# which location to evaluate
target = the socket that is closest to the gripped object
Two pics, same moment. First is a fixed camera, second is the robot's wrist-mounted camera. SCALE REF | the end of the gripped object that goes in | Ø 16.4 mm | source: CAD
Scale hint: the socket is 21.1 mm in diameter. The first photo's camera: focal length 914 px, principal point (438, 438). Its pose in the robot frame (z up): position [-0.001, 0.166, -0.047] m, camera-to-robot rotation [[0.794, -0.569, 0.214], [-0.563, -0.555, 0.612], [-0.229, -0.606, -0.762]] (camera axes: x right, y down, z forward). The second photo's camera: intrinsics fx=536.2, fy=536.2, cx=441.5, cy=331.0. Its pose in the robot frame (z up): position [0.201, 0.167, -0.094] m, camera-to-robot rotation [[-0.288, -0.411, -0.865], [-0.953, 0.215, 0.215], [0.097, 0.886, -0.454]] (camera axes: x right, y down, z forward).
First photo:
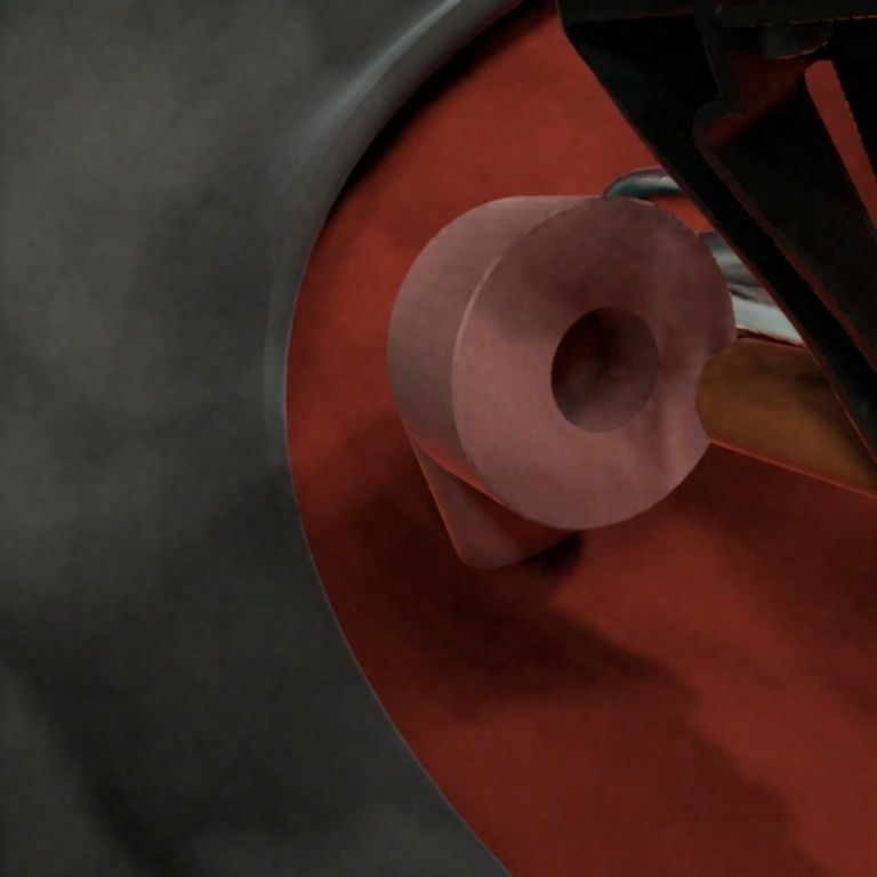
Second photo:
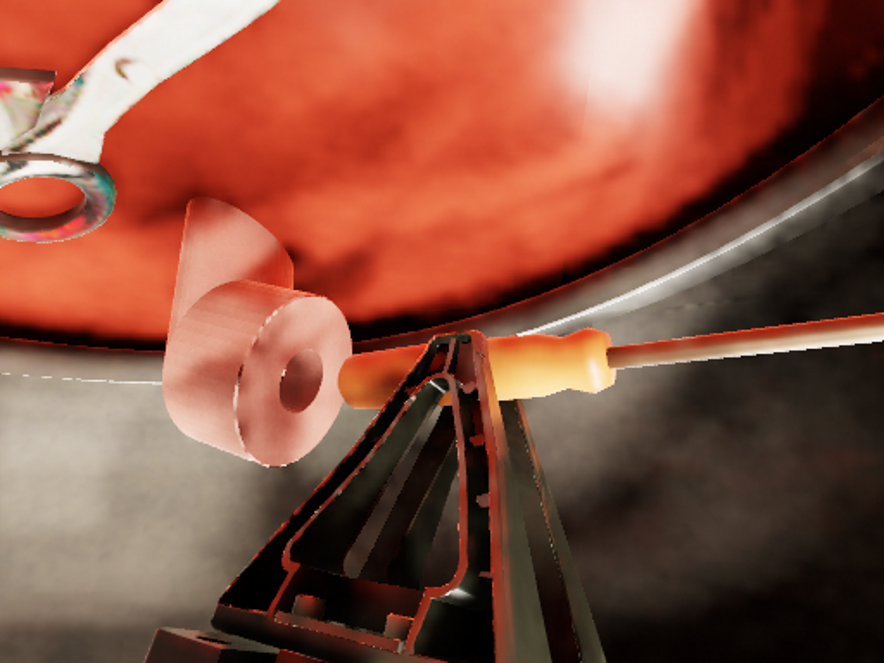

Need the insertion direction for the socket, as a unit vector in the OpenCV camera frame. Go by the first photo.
[-0.40, -0.23, 0.88]
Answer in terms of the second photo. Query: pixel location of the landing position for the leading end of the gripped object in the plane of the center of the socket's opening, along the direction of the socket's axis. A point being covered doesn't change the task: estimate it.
(297, 368)
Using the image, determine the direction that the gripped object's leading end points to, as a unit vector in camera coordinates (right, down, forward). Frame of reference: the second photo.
[-0.86, 0.13, 0.49]
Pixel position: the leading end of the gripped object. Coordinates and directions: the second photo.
(346, 382)
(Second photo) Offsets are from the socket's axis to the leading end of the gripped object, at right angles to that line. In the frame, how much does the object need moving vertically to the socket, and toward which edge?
3 mm, toward the bottom edge
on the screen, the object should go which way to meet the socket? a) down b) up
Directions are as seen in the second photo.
a
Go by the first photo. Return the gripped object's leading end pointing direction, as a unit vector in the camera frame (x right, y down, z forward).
[-0.67, -0.28, 0.68]
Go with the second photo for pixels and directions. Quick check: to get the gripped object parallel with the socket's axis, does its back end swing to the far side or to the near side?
far side
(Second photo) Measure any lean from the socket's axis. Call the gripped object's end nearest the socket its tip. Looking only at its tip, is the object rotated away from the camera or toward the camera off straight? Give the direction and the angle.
Away from the camera, 11°
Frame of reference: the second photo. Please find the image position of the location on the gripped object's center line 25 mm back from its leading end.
(417, 375)
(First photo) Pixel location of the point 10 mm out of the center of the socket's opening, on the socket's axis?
(642, 381)
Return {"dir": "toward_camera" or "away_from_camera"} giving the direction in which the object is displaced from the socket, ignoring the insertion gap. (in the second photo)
{"dir": "toward_camera"}
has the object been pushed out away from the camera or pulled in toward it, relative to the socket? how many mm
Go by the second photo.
pulled in toward the camera, 5 mm
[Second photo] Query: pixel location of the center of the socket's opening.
(302, 381)
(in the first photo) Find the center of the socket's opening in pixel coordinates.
(606, 370)
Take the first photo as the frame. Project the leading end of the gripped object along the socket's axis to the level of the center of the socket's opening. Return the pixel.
(634, 365)
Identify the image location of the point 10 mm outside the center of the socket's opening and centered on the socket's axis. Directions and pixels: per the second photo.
(328, 388)
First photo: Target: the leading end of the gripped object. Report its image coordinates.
(709, 385)
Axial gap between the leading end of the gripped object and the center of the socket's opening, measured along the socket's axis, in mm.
19 mm
